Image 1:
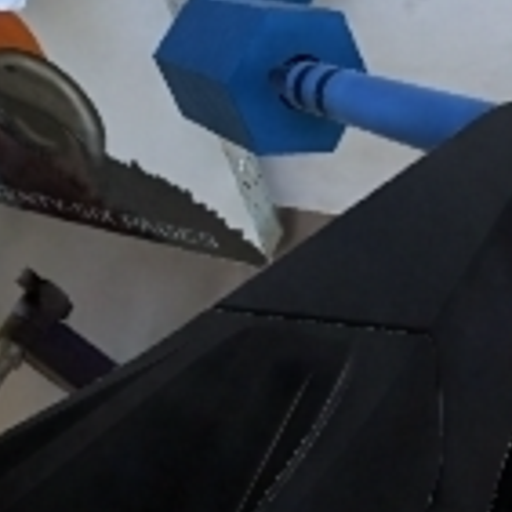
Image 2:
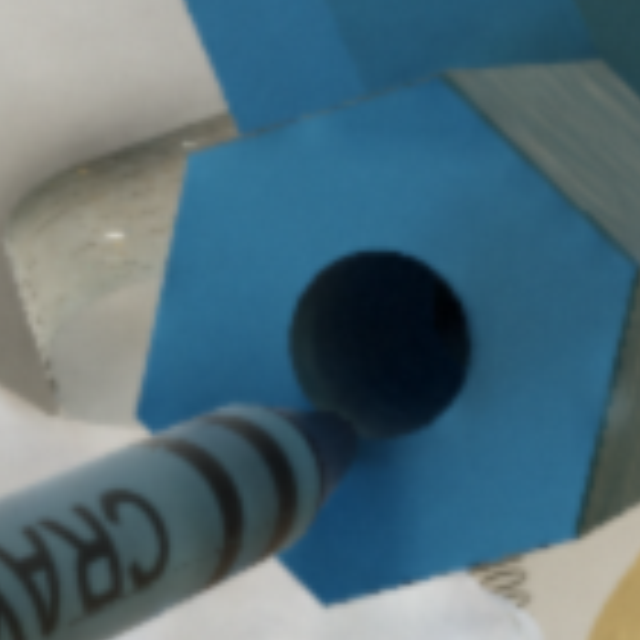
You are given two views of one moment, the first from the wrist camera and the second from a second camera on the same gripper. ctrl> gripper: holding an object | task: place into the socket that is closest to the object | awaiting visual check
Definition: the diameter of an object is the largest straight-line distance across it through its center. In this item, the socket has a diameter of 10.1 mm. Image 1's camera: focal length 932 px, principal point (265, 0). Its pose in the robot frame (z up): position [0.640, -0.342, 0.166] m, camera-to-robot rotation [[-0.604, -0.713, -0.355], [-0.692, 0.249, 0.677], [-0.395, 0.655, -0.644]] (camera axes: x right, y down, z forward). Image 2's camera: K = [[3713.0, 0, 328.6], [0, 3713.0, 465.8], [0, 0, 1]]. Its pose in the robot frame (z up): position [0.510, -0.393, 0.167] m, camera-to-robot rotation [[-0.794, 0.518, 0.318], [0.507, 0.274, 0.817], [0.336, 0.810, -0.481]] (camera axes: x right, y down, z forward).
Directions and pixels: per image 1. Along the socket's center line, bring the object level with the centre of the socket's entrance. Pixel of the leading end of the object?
(274, 75)

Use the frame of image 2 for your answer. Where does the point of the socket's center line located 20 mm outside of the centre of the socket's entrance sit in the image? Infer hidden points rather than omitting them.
(259, 381)

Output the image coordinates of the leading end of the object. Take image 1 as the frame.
(276, 76)

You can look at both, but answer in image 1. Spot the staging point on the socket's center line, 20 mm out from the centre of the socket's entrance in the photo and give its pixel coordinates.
(363, 102)

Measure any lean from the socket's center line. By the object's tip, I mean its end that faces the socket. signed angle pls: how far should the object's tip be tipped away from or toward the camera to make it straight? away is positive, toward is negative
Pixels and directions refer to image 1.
-3°

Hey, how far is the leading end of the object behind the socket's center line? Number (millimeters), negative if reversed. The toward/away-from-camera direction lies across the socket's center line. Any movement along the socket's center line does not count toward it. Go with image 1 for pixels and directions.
-6

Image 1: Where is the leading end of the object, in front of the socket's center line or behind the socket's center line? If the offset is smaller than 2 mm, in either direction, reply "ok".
In front

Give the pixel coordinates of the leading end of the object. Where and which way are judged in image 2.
(330, 442)

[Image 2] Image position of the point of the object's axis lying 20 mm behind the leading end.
(189, 507)

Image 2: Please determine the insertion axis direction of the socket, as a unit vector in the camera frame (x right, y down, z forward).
[0.30, -0.12, 0.95]

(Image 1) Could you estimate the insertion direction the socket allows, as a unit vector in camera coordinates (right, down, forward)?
[-0.44, -0.07, 0.89]

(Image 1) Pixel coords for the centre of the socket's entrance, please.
(302, 82)

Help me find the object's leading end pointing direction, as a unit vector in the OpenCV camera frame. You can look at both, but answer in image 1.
[-0.39, -0.04, 0.92]

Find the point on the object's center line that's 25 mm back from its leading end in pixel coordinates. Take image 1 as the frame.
(344, 95)

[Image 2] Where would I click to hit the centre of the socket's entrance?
(379, 344)

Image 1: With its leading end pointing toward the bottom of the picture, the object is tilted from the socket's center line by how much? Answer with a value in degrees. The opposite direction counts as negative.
+1

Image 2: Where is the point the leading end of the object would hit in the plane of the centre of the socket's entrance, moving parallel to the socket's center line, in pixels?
(334, 441)

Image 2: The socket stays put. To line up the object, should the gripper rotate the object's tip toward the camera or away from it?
Rotate the tip 3° away from the camera.
